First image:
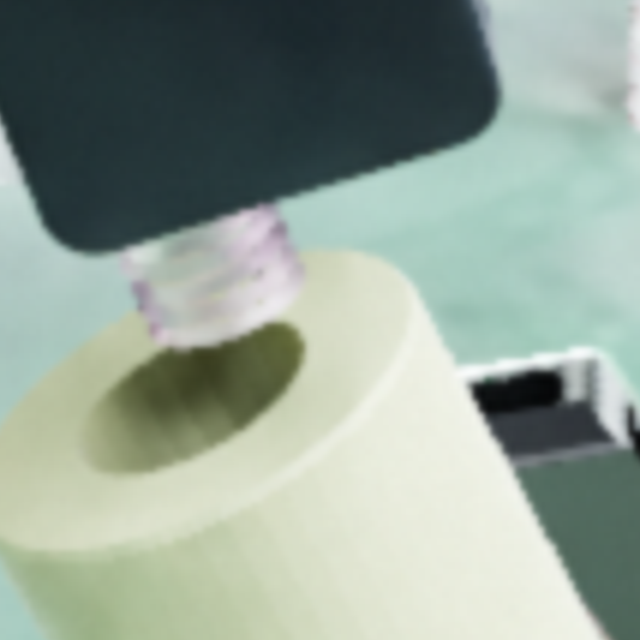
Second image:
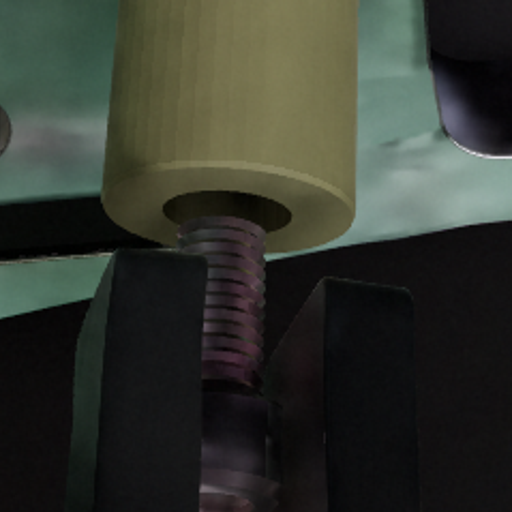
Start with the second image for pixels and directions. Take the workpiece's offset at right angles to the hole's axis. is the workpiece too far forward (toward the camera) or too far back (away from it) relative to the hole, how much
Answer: too far forward, 3.6 mm
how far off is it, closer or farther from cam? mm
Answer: closer, 3.6 mm
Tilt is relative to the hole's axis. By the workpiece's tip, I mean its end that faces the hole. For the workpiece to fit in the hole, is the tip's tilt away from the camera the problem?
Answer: Yes
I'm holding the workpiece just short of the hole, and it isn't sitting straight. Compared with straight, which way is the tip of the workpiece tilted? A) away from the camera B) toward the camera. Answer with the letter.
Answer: A
